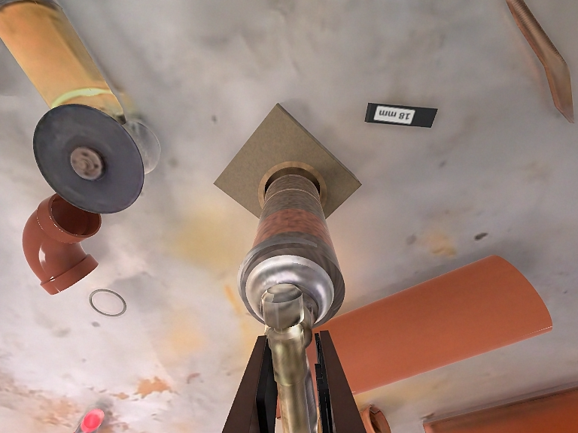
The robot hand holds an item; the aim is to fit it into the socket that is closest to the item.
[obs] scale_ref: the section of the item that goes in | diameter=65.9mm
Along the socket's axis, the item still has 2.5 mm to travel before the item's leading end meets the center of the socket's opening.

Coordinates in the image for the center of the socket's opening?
(292, 195)
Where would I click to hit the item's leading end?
(292, 200)
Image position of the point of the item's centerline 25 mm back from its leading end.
(292, 208)
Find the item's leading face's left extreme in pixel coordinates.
(264, 201)
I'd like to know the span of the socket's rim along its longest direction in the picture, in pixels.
58 px
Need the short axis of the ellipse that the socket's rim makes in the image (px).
54 px
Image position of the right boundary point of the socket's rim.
(321, 195)
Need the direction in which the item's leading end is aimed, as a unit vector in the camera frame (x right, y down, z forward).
[0.01, -0.39, 0.92]
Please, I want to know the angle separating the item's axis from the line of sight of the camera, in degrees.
20 degrees
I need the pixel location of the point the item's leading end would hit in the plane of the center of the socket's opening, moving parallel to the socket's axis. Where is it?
(292, 200)
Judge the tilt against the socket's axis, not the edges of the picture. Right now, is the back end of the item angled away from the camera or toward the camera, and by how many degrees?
Toward the camera, 2 degrees
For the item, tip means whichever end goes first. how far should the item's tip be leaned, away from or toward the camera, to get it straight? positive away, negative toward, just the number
-2°
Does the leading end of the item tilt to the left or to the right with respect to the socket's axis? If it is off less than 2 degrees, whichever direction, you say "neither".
neither
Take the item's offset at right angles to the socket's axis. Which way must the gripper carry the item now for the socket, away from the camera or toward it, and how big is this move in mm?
Toward the camera, 6.1 mm.
